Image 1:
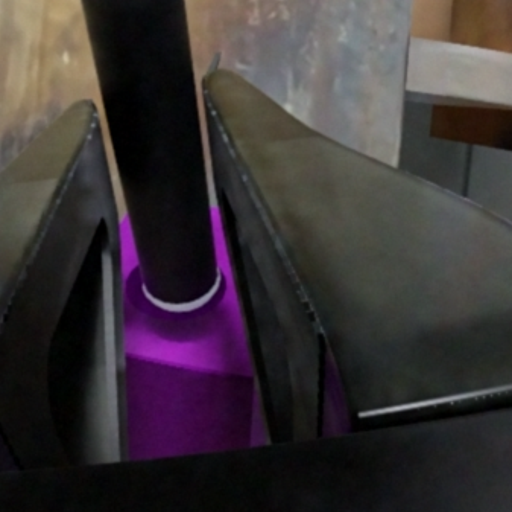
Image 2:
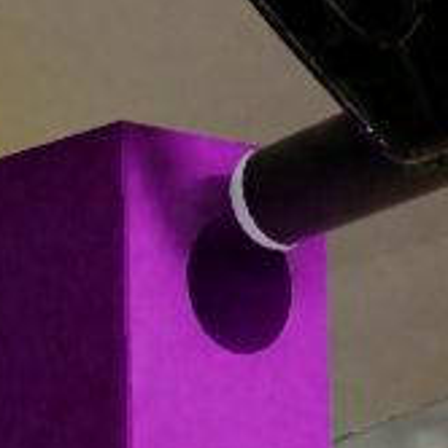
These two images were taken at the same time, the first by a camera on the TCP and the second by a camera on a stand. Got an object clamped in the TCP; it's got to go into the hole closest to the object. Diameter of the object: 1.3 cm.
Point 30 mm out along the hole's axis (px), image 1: (170, 146)
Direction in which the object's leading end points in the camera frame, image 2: [-0.70, 0.18, 0.69]
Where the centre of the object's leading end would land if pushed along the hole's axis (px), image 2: (216, 214)
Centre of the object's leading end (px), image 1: (182, 288)
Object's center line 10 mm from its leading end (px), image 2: (316, 181)
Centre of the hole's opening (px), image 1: (175, 284)
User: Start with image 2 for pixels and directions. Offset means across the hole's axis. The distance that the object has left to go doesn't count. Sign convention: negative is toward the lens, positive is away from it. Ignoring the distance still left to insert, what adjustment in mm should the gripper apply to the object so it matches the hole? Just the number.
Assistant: 2
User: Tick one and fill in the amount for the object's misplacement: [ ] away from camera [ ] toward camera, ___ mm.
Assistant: Toward camera, 2 mm
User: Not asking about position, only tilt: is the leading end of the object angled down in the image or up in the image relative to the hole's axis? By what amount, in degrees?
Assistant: 8° down
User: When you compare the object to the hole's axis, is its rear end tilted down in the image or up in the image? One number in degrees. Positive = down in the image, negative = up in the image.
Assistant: -8
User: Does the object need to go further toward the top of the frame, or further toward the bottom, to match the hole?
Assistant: Further toward the bottom
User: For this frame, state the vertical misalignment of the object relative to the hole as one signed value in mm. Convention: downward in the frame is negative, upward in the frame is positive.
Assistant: +9 mm
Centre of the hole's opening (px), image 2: (241, 283)
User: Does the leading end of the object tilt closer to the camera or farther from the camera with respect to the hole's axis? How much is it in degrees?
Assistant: 5° closer
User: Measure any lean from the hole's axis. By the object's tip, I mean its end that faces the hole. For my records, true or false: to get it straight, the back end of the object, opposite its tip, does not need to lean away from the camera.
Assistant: True
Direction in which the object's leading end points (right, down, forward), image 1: [0.11, 0.66, 0.74]
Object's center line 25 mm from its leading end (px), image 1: (163, 179)
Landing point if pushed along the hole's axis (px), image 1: (183, 320)
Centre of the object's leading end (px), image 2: (257, 205)
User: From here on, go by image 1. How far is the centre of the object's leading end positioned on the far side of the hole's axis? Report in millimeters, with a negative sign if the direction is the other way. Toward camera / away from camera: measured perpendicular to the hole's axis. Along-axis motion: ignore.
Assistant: -10
